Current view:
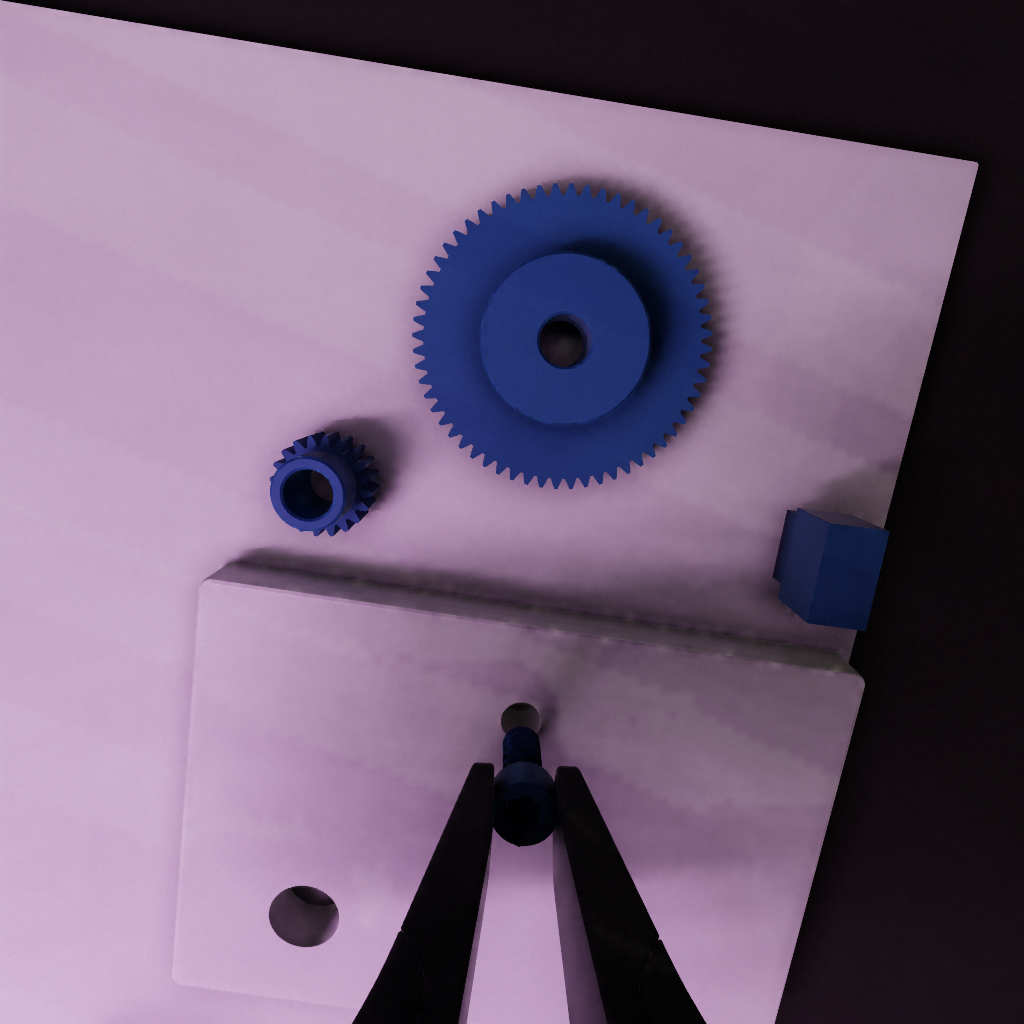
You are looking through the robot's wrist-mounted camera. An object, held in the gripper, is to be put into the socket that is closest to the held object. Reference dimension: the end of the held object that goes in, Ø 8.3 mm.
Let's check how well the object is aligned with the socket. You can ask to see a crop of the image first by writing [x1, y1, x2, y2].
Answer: [450, 680, 640, 870]
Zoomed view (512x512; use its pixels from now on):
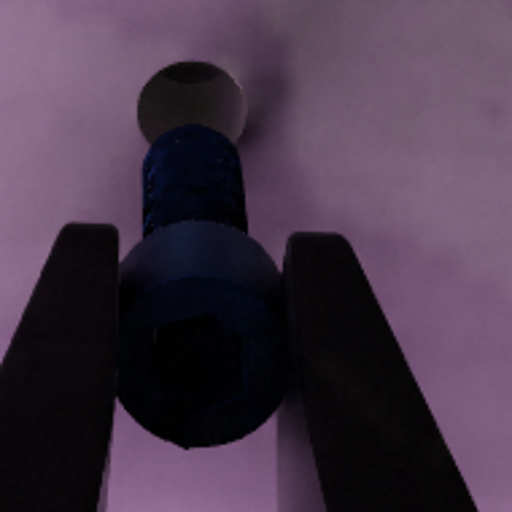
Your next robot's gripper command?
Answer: Tilt the object's back end 3° farther from the camera, pivoting on its leading end. Shift the object 3 mm closer to the camera. Then push it straight in.
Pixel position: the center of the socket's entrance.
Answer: [192, 112]
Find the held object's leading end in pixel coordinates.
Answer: [191, 168]
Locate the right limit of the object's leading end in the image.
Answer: [242, 168]
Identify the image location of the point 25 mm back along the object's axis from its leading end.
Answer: [196, 334]
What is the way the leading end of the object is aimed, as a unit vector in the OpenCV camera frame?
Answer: [0.00, -0.14, 0.99]
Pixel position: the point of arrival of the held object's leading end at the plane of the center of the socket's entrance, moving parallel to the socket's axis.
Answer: [191, 144]
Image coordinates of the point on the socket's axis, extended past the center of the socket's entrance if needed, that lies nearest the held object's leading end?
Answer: [192, 135]
